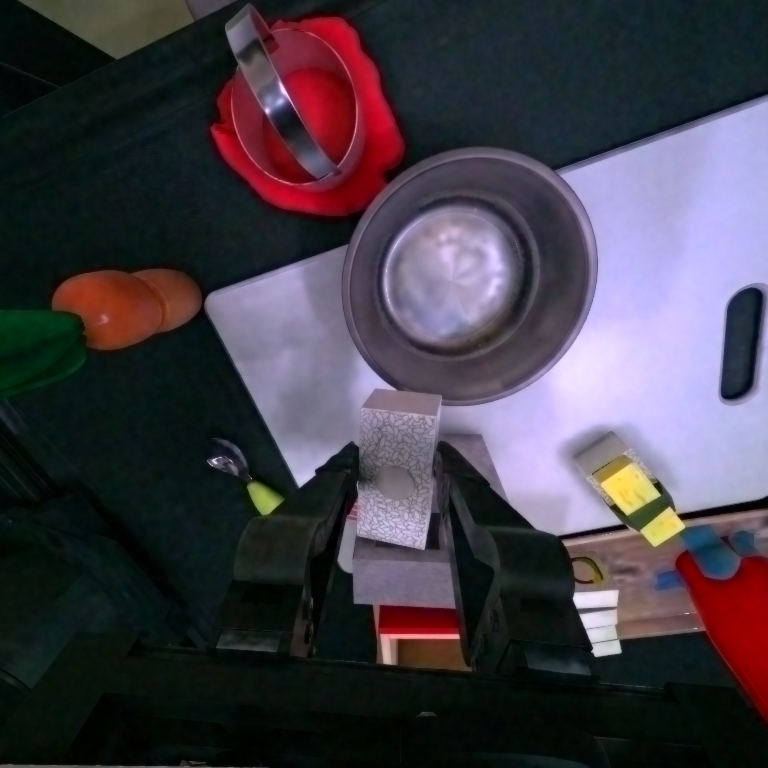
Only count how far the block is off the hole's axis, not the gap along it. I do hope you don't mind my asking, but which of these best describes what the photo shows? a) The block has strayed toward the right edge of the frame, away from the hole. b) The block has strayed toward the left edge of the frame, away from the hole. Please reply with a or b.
b

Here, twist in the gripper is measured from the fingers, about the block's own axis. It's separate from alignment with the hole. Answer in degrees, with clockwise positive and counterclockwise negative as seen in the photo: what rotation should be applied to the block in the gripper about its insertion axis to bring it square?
-11.1°

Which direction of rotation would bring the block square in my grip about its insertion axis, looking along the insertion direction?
Counterclockwise

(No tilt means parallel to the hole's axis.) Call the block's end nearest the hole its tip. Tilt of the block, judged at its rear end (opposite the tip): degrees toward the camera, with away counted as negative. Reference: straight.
-2.8°

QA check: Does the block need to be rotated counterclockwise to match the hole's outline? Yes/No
Yes
